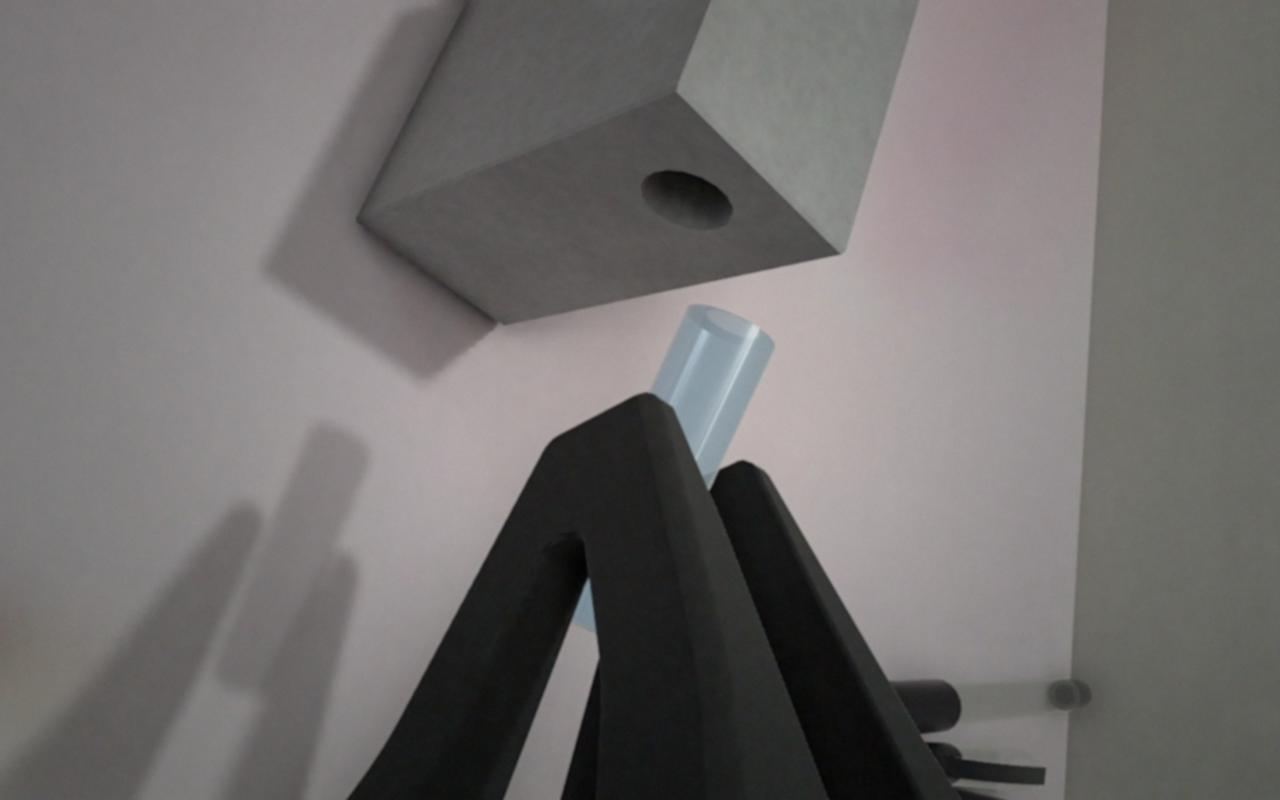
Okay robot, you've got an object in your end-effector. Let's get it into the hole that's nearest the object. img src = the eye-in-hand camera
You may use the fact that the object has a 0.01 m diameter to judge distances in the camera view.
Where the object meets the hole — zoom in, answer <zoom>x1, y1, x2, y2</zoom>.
<zoom>490, 40, 960, 510</zoom>
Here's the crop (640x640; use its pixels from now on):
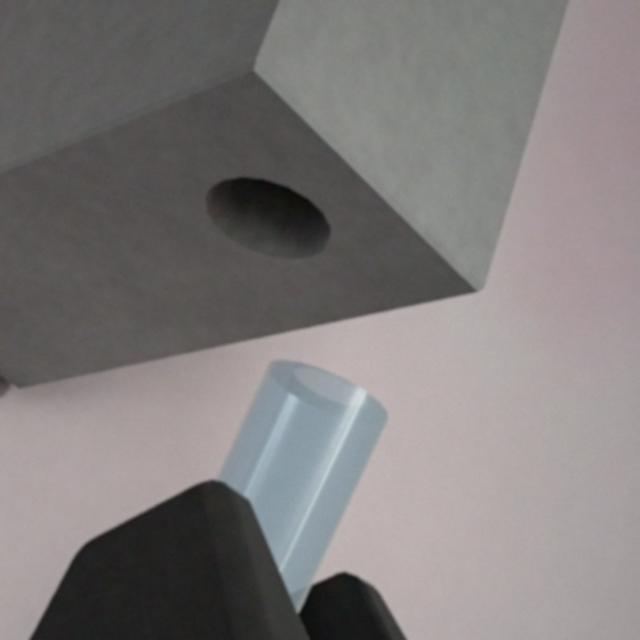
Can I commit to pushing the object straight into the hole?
Not yet. Swing the object's rear end 6° right and 10° closer to the camera, pivoting on its leading end. Shift the object 8.9 mm left and 2.4 mm farther from the camera. Then guide it straight in.
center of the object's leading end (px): (330, 387)
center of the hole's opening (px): (267, 219)
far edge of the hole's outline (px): (258, 253)
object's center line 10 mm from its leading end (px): (275, 504)
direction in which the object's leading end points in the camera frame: [0.42, -0.89, 0.20]
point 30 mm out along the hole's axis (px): (145, 550)
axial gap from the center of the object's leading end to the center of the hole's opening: 13.6 mm
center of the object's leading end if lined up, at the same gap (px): (215, 362)
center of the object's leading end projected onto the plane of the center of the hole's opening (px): (378, 240)
